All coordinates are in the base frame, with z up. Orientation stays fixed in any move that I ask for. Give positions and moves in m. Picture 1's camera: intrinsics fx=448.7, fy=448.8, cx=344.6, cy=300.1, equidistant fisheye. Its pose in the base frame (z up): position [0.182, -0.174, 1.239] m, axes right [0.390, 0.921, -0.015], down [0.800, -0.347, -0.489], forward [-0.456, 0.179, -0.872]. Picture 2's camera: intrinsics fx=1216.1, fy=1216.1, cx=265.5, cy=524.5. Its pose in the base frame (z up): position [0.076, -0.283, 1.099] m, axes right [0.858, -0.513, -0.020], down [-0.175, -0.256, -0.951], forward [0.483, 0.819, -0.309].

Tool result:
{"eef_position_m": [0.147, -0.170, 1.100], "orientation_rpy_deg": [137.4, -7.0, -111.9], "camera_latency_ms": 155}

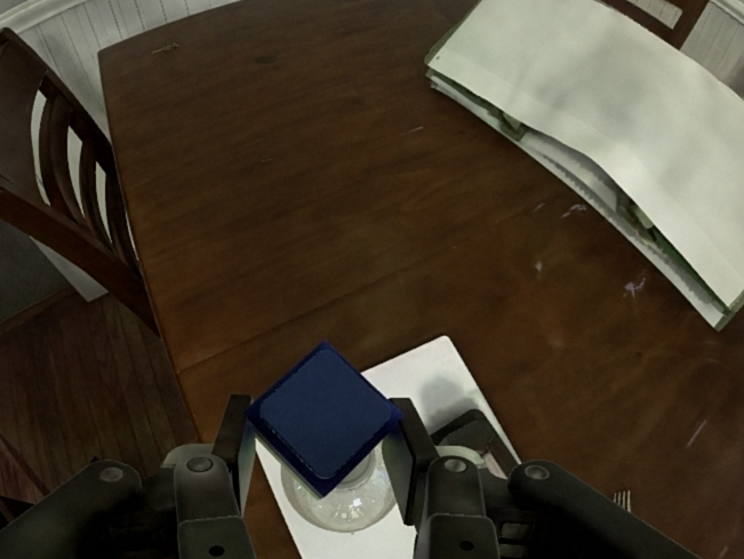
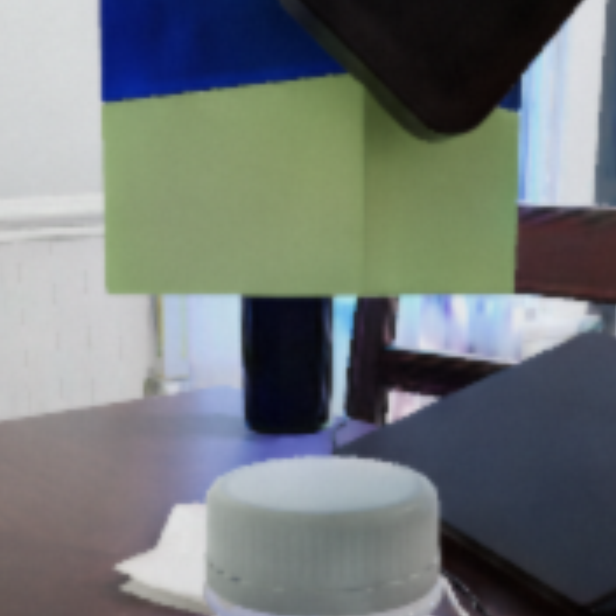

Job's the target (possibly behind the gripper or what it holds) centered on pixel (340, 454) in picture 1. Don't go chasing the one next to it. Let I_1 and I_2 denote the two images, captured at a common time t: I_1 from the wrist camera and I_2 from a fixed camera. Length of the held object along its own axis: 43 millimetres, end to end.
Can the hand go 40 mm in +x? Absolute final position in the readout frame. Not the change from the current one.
[0.187, -0.170, 1.100]

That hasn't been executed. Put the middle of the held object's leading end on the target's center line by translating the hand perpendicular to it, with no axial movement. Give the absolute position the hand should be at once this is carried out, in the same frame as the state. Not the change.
[0.152, -0.164, 1.100]

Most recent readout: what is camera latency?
155 ms
